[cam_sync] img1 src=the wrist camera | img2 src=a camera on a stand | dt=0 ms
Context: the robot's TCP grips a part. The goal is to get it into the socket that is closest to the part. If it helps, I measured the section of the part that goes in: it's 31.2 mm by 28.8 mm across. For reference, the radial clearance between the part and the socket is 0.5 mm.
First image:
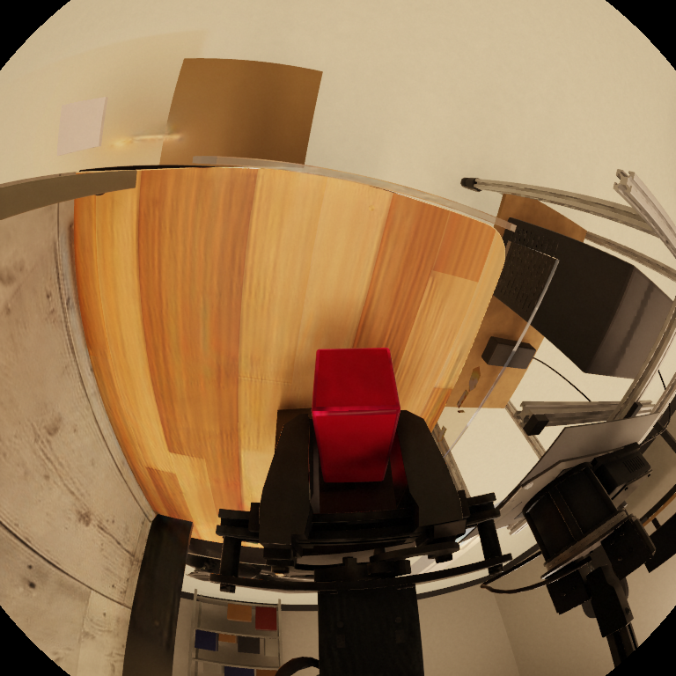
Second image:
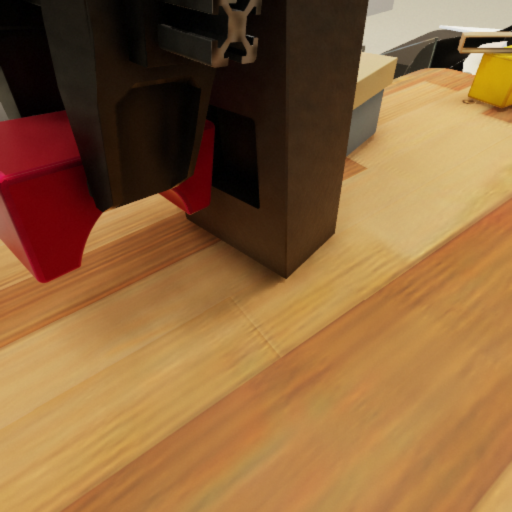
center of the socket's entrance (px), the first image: [324, 465]
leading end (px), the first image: [353, 455]
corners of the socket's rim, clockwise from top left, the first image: [295, 443], [349, 439], [358, 488], [295, 493]
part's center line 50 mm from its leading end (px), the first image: [354, 394]
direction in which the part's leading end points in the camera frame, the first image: [0.03, 0.76, 0.65]
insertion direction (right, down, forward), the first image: [0.02, 0.86, 0.50]
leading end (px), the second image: [186, 151]
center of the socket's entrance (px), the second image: [224, 155]
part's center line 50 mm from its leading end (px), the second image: [38, 198]
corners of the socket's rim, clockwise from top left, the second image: [187, 96], [254, 119], [260, 210], [203, 181]
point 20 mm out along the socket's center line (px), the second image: [178, 181]
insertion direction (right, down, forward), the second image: [0.67, -0.55, 0.50]
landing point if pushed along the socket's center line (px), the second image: [196, 145]
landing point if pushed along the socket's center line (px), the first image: [352, 461]

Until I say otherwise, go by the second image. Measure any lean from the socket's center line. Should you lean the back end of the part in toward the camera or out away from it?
away

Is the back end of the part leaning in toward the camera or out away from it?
toward

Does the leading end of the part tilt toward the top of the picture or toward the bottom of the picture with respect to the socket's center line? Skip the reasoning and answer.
down

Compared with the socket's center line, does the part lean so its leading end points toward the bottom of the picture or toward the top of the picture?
down

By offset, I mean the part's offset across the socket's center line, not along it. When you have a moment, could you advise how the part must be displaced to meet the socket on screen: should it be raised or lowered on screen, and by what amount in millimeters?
Lowered, 7.2 mm

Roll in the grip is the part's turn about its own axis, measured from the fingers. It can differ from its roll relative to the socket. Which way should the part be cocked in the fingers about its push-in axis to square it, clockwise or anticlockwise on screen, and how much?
anticlockwise, 2°

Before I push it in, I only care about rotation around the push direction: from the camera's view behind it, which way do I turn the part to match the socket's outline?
Counterclockwise

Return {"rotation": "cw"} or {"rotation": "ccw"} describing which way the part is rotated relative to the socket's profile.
{"rotation": "cw"}

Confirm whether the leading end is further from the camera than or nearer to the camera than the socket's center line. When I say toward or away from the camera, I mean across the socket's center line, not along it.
further
